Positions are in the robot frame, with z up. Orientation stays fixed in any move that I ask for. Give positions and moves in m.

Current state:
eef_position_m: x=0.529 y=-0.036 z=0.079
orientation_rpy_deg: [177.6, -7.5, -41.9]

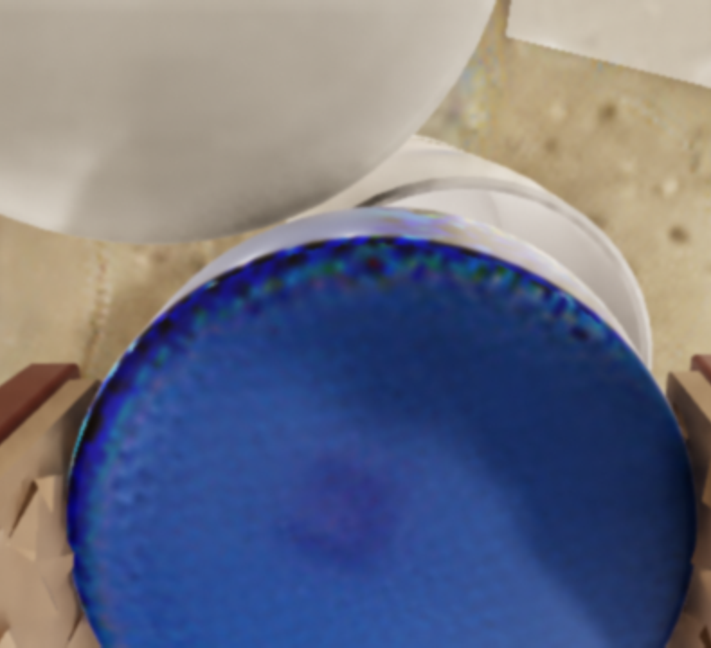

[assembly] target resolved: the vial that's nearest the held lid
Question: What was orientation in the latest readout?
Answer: [177.6, -7.5, -41.9]
